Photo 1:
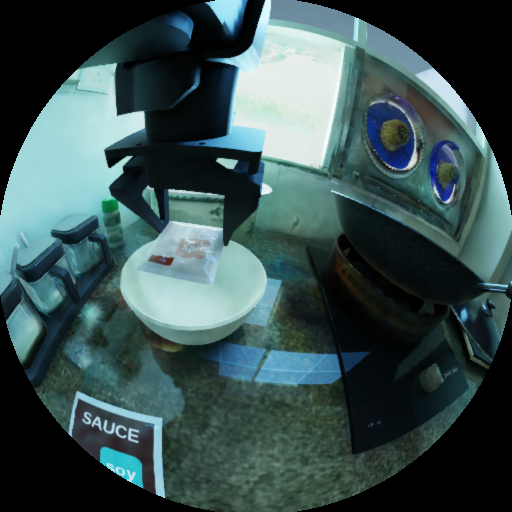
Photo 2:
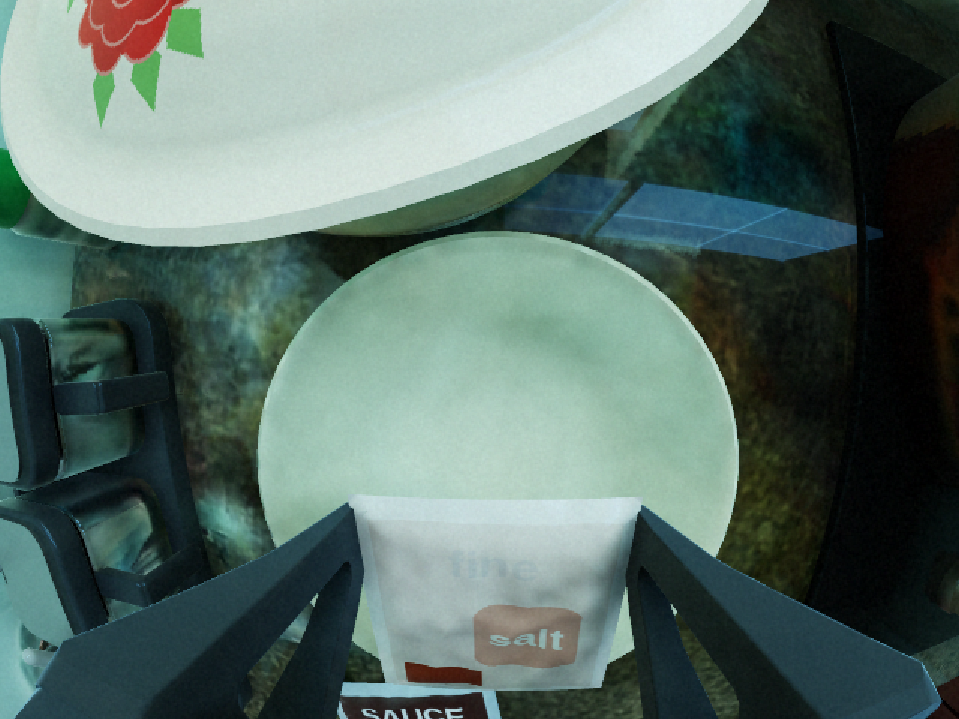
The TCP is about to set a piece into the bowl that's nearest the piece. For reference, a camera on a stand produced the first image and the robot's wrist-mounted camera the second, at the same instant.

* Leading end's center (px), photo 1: (185, 246)
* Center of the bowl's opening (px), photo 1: (192, 265)
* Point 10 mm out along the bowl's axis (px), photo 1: (192, 257)
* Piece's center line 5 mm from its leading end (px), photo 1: (185, 242)
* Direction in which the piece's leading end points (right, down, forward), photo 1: [-0.17, 0.72, 0.68]
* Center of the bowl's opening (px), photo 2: (495, 498)
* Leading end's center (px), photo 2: (493, 614)
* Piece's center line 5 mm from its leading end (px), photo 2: (493, 628)
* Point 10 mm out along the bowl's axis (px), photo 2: (495, 510)
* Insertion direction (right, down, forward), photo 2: [0.05, -0.06, 1.00]
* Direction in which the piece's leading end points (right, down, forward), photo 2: [0.05, -0.27, 0.96]
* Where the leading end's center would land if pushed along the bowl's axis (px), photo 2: (496, 555)
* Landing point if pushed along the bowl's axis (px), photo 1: (187, 276)
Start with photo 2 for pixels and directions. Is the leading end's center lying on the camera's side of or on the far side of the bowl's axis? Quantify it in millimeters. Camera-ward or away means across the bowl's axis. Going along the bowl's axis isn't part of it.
Far side, 19.6 mm
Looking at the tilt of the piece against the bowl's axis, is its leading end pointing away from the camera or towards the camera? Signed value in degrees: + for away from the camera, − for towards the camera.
-11.9
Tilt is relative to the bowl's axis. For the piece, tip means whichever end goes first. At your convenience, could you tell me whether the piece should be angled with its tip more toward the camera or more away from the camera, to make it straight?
Away
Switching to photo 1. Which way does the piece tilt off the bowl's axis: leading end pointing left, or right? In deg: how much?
Right, 4.1 deg
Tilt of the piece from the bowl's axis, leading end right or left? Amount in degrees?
Right, 4.1 deg
